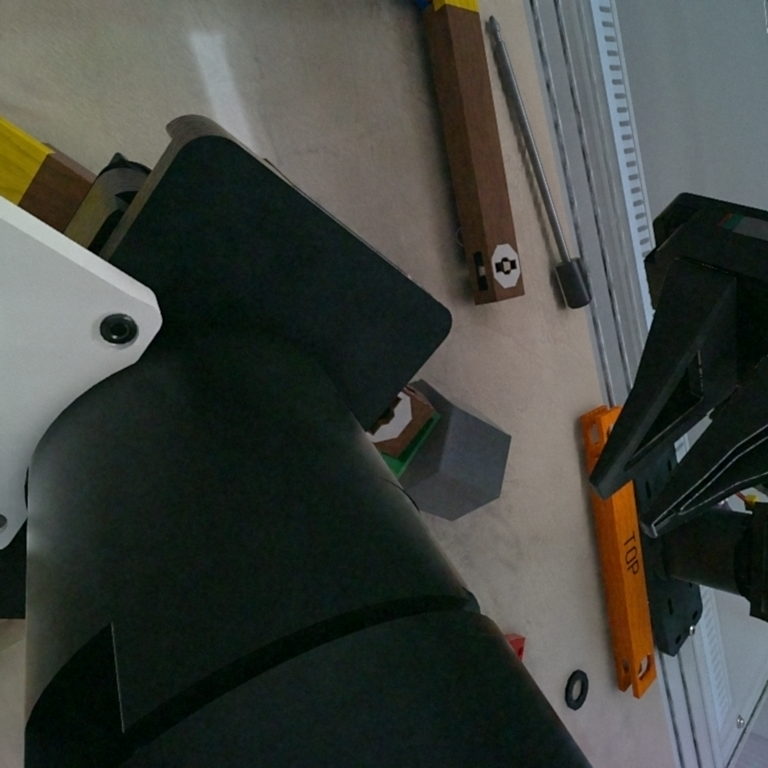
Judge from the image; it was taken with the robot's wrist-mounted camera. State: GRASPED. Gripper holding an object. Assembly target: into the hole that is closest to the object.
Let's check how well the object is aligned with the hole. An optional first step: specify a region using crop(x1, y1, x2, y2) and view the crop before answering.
crop(340, 360, 500, 520)
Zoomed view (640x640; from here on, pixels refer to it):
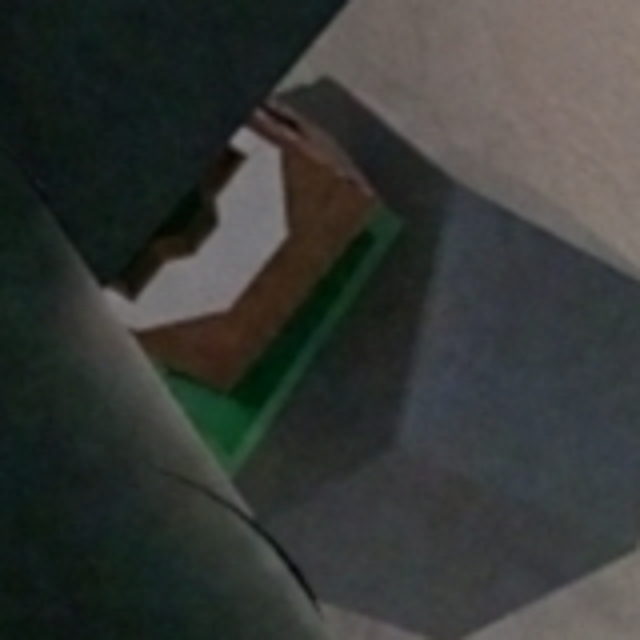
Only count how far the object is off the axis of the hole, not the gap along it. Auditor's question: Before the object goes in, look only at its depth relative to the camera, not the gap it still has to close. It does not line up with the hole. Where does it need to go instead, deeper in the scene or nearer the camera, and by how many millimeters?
Deeper in the scene, 4.4 mm
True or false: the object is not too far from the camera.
True
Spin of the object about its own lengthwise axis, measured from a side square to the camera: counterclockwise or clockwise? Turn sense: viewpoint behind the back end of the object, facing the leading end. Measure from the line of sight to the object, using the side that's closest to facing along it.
clockwise
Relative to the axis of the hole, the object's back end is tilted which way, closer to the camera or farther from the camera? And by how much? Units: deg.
farther, 8.4°
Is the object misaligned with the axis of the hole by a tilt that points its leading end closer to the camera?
yes
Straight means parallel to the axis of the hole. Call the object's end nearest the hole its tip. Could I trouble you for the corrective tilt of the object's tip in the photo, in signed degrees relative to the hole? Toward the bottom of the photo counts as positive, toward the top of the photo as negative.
-5.9°
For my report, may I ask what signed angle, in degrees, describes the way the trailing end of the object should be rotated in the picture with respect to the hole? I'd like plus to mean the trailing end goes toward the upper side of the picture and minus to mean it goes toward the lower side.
-5.9°
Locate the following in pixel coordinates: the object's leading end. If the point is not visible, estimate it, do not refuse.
x=280, y=264
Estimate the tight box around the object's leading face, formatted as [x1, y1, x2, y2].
[183, 136, 384, 399]
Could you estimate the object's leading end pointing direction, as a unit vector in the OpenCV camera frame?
[0.75, 0.49, 0.44]
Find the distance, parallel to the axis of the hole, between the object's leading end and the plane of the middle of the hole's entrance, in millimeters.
4.0 mm
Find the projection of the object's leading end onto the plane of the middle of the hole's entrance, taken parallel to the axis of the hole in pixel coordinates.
x=306, y=277
